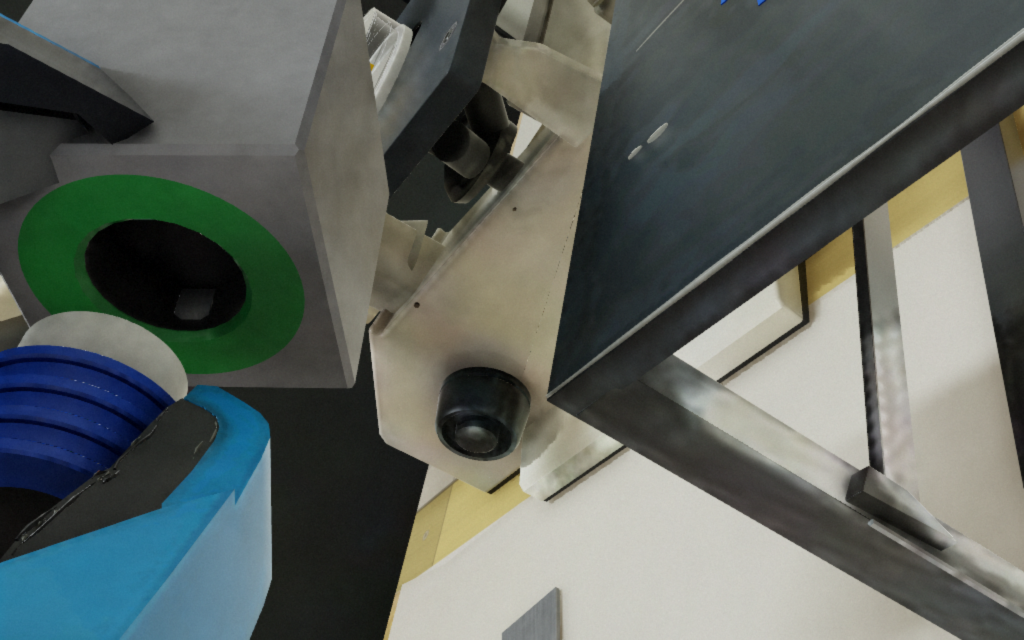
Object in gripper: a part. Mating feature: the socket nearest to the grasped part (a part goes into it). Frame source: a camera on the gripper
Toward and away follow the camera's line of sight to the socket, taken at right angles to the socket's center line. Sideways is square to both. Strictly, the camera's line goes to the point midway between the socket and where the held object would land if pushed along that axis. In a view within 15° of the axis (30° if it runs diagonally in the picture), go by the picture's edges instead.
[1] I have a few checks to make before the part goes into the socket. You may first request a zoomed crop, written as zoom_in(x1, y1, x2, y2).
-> zoom_in(0, 140, 500, 640)
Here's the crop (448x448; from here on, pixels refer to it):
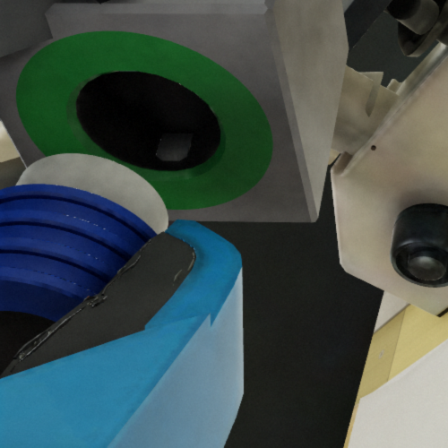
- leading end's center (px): (95, 205)
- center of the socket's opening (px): (146, 128)
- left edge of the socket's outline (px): (69, 102)
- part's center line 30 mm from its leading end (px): (45, 313)
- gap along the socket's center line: 21 mm
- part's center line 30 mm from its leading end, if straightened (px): (50, 322)
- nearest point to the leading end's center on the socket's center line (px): (121, 198)
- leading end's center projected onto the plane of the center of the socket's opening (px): (121, 135)
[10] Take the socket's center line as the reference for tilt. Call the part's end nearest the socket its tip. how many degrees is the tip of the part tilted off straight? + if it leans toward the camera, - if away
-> -4.7°
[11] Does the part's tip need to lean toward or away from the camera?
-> It needs to lean toward the camera.
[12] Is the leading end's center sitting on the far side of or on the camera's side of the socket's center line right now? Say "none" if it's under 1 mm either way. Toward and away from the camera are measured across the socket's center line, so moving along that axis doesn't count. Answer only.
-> far side
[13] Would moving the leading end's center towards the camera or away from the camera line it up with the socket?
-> towards
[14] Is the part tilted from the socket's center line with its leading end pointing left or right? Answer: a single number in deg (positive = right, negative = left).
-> 2.5
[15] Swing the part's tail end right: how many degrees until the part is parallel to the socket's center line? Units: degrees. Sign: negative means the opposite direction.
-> 2.5
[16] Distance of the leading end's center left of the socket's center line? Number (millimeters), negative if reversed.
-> 5
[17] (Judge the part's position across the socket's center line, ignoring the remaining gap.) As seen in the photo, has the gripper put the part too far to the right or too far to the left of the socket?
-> It has put it too far to the left.
